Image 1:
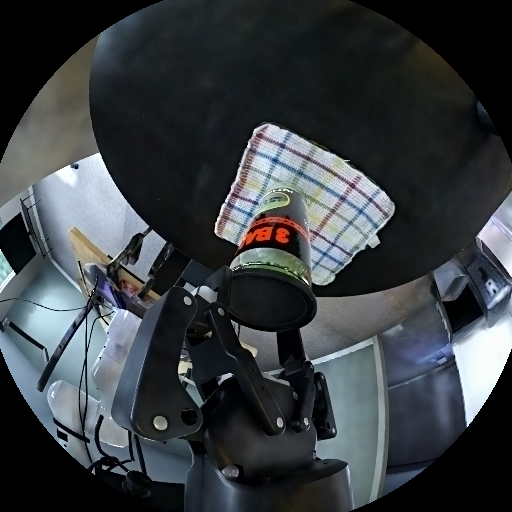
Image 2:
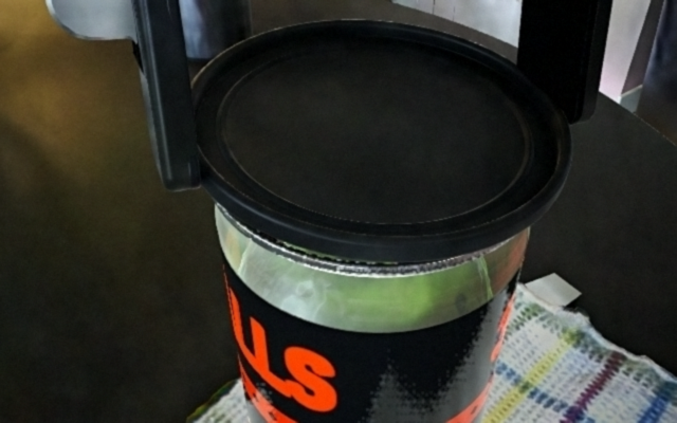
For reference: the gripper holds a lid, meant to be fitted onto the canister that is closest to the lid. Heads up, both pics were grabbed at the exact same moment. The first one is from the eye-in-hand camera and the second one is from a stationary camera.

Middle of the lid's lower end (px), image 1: (264, 303)
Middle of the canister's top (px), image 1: (265, 299)
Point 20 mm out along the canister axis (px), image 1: (261, 319)
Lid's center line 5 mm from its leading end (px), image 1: (263, 309)
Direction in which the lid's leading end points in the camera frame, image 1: [0.20, -0.66, 0.72]
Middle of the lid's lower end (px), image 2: (374, 128)
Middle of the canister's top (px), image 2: (374, 145)
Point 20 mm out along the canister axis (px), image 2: (378, 64)
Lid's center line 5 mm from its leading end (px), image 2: (377, 108)
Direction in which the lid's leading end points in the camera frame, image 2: [-0.06, 0.74, 0.67]
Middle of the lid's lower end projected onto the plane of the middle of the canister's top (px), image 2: (374, 146)
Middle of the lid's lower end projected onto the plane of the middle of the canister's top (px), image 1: (265, 299)
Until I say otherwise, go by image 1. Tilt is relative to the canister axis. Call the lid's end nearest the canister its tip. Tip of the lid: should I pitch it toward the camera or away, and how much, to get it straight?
Away, 3°
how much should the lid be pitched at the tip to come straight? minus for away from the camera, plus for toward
-3°
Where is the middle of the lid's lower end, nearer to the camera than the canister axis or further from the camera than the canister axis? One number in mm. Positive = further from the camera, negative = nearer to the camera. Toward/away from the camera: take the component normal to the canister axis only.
-0.1
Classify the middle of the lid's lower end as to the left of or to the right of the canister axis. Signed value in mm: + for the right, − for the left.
-0.2
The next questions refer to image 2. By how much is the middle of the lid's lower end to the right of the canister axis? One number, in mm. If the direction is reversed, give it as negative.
-0.2
